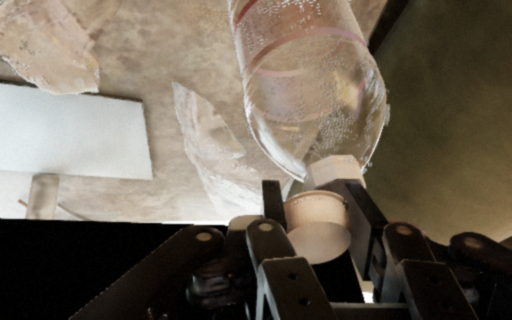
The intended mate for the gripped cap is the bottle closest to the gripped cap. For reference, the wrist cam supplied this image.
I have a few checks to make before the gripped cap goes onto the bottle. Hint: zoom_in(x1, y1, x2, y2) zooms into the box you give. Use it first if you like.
zoom_in(200, 100, 390, 290)
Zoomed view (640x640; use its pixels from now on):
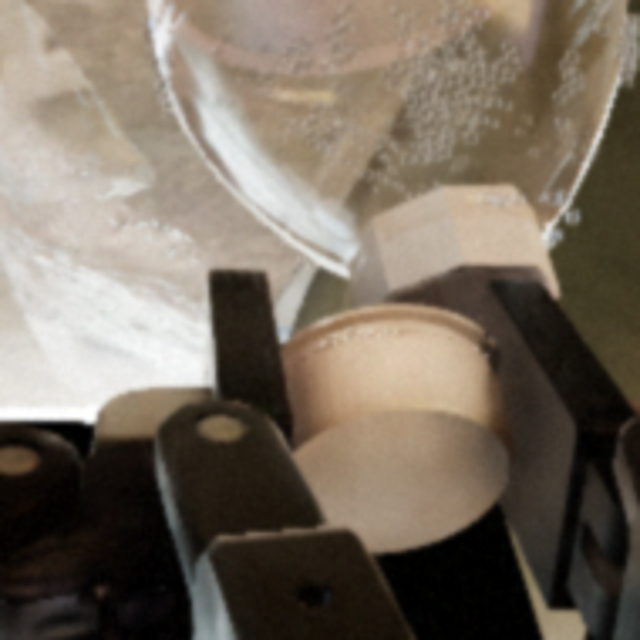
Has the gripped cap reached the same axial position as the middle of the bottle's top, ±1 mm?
no
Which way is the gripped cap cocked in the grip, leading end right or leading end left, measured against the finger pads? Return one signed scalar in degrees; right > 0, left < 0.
-4
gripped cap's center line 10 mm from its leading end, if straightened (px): [392, 469]
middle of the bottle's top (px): [460, 312]
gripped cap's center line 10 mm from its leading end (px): [390, 458]
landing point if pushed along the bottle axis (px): [358, 316]
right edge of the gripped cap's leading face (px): [502, 360]
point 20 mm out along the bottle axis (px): [500, 463]
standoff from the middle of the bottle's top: 9.9 mm
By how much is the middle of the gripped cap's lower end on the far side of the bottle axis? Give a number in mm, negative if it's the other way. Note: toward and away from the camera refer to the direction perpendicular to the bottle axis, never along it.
-5.4
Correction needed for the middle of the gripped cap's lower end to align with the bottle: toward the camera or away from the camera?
away
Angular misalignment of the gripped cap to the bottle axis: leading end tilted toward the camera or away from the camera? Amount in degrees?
away, 16°
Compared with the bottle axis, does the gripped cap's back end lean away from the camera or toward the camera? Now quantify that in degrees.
toward, 16°
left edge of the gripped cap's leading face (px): [250, 419]
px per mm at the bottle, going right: 8.2
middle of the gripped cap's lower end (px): [374, 390]
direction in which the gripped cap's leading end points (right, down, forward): [-0.08, -0.67, 0.74]
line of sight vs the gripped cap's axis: 51°
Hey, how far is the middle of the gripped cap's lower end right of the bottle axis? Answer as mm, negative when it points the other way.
-12.2
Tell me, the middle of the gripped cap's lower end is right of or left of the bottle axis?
left
